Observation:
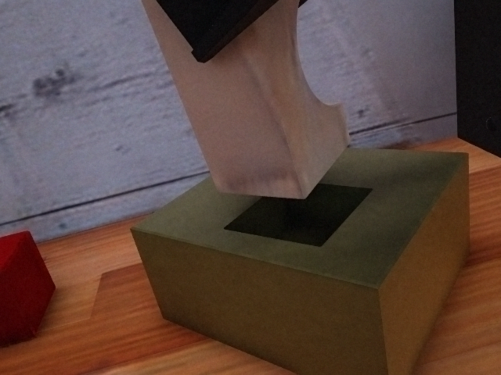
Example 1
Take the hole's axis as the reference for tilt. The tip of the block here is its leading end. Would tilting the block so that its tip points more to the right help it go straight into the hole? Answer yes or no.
no
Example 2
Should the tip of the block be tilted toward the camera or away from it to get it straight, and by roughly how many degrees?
Toward the camera, 6°
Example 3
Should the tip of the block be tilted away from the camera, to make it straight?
No
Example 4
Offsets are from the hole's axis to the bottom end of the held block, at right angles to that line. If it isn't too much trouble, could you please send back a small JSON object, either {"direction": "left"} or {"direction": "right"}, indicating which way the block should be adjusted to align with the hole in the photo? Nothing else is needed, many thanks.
{"direction": "right"}
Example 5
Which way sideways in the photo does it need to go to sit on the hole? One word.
right
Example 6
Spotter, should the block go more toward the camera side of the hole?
Yes
